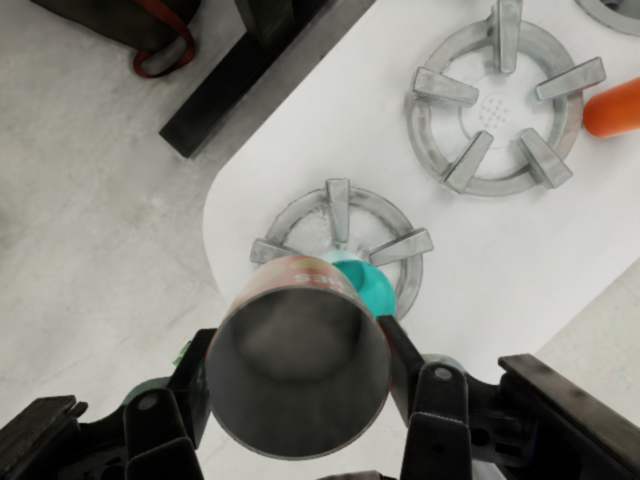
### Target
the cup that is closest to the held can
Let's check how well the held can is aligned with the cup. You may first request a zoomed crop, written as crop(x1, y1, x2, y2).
crop(180, 140, 480, 440)
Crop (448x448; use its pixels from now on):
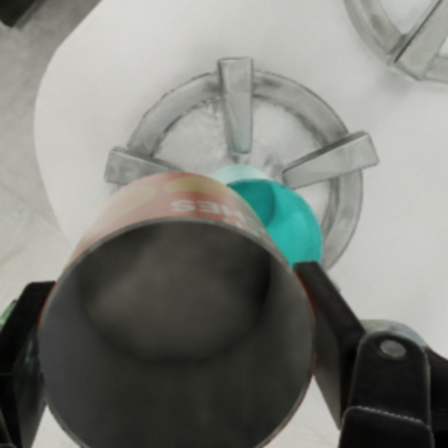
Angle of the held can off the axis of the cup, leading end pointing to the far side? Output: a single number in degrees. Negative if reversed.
-1
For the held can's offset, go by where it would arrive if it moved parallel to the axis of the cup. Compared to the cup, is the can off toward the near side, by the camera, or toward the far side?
Toward the far side, 2.3 mm.
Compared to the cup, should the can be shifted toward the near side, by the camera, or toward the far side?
Toward the near side, 2.3 mm.
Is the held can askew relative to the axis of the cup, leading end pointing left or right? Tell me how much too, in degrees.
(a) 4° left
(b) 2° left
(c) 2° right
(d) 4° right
a
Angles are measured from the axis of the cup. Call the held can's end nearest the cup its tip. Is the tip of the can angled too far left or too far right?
Too far left
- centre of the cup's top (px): [254, 247]
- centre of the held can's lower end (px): [175, 264]
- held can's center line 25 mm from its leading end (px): [177, 296]
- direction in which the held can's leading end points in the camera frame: [-0.08, -0.14, 0.99]
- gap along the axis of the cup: 3.4 mm
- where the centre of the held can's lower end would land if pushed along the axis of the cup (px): [176, 261]
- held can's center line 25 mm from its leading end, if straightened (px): [171, 294]
